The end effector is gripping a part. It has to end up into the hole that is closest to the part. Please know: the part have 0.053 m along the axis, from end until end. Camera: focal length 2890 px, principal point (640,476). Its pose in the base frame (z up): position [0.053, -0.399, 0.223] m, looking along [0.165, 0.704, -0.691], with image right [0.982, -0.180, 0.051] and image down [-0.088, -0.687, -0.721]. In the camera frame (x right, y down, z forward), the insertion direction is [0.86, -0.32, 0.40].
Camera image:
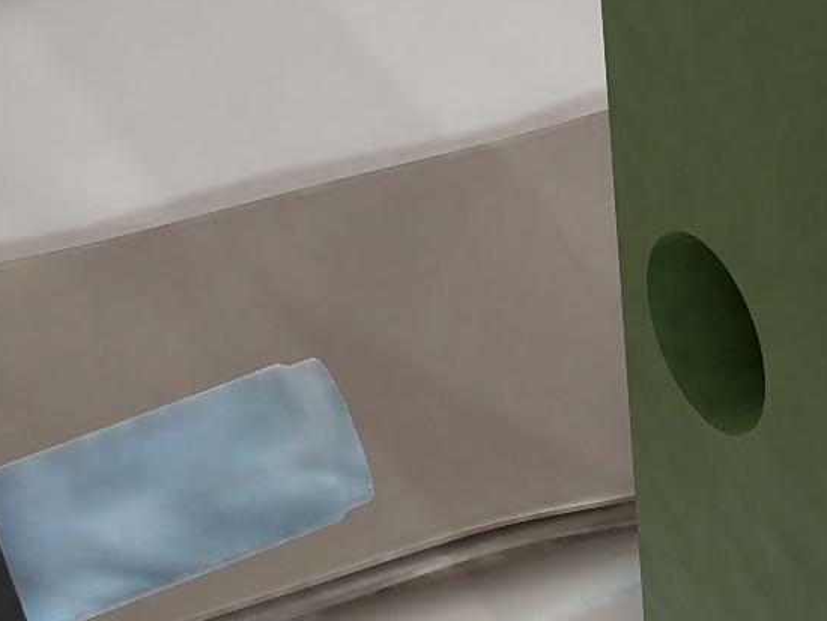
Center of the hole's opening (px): (704,333)
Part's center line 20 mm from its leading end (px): (139,506)
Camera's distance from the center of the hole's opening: 28.4 cm
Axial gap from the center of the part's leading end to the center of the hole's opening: 40 mm
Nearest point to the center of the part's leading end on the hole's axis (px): (339,463)
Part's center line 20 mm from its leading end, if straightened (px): (142,499)
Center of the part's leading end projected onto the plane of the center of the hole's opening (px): (718,297)

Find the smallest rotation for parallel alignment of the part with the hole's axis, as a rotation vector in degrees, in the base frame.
[-2, 6, 4]

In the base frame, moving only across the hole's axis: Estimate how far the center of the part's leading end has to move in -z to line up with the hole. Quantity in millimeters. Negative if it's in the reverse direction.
+6

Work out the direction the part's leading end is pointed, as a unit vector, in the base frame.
[0.95, 0.28, 0.11]

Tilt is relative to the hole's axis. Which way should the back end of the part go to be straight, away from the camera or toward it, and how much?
Toward the camera, 7 degrees.

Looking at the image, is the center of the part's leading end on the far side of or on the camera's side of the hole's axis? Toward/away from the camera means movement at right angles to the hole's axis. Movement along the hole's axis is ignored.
Camera's side

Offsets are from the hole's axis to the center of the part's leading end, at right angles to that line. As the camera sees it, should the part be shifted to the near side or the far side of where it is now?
the far side

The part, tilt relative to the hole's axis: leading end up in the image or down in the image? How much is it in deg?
2° up
